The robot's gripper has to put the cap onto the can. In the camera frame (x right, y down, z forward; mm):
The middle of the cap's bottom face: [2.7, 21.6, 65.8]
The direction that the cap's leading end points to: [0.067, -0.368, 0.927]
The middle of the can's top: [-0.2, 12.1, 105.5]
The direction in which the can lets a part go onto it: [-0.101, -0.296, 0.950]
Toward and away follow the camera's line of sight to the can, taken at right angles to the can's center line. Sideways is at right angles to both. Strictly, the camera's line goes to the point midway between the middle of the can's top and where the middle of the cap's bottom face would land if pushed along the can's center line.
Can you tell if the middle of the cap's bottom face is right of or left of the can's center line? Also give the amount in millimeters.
0.6 mm left

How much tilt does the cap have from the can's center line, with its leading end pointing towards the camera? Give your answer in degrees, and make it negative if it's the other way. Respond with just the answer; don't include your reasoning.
2

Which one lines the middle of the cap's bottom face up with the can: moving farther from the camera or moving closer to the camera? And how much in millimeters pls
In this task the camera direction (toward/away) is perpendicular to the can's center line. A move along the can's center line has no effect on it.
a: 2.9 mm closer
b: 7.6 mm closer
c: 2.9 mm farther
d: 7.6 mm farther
c

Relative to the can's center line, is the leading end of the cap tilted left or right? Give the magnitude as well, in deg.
10° right
